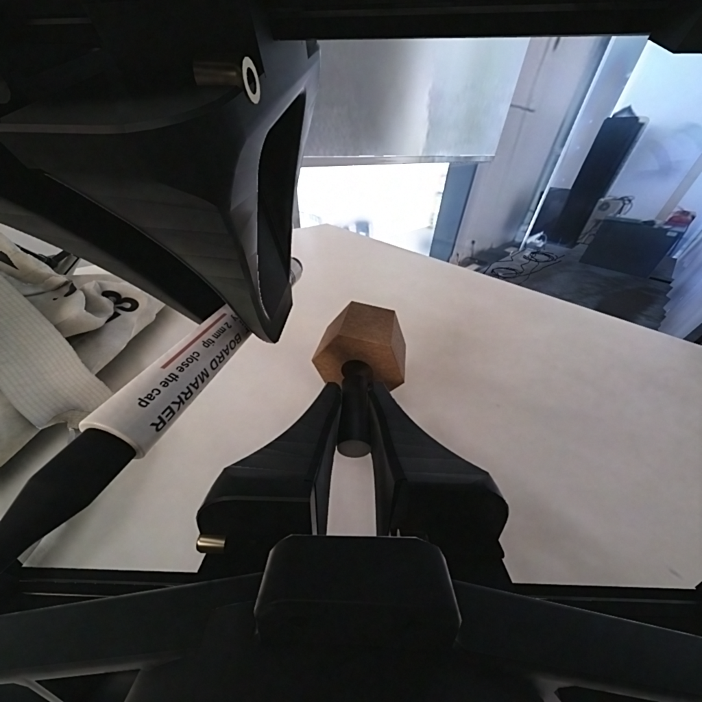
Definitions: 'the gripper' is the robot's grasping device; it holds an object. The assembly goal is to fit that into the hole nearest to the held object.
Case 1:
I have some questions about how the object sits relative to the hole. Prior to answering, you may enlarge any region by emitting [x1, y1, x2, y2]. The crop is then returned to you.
[280, 330, 410, 460]
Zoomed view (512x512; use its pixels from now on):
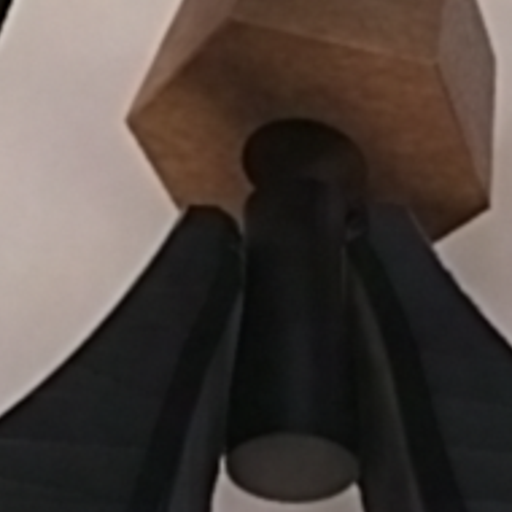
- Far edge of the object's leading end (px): (288, 250)
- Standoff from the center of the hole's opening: 3.1 mm
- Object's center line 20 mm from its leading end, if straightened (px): (266, 340)
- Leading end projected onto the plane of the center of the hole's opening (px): (301, 197)
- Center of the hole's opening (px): (304, 167)
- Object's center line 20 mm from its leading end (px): (294, 343)
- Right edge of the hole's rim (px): (367, 183)
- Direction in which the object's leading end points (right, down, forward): [0.03, -0.64, 0.77]
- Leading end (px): (297, 214)
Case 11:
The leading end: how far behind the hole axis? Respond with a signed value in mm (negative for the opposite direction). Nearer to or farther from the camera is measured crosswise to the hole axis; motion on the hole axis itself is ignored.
5.5
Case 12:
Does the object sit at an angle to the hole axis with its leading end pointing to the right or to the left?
Left
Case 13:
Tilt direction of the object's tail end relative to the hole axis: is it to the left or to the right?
Right
